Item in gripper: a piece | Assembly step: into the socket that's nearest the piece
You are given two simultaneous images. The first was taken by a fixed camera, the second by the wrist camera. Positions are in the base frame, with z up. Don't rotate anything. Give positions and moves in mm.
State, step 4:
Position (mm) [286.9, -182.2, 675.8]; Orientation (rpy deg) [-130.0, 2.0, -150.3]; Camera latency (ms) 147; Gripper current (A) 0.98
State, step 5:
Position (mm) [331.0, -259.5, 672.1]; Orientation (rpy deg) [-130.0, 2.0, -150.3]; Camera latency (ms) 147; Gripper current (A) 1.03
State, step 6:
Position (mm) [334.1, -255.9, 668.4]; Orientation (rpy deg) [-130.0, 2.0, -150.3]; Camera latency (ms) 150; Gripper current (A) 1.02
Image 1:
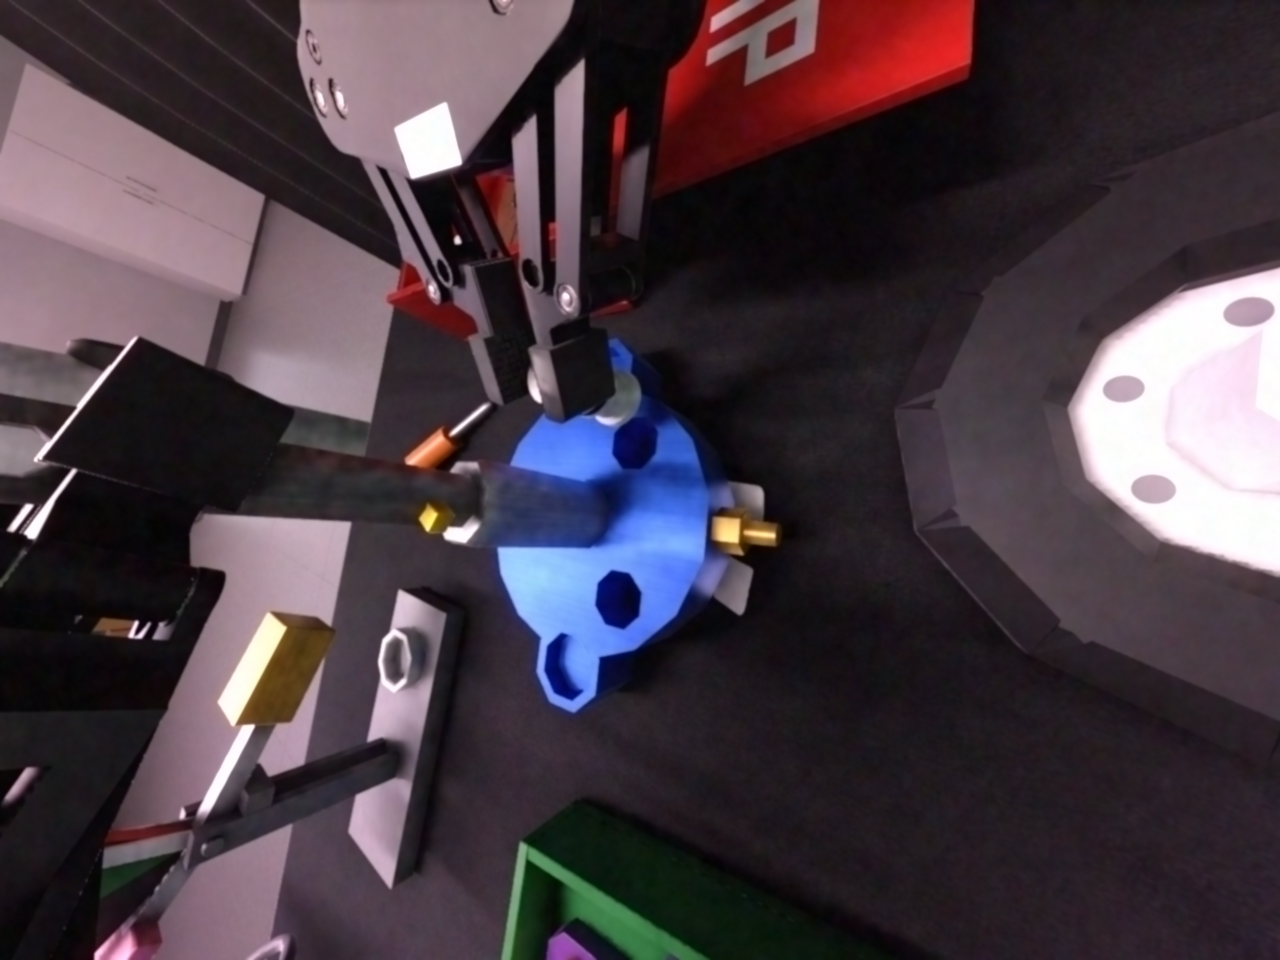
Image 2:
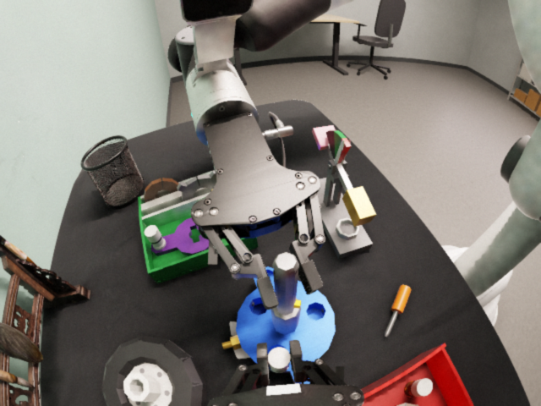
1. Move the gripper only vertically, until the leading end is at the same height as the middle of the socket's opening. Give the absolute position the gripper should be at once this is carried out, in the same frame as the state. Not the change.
[334.1, -255.9, 655.4]
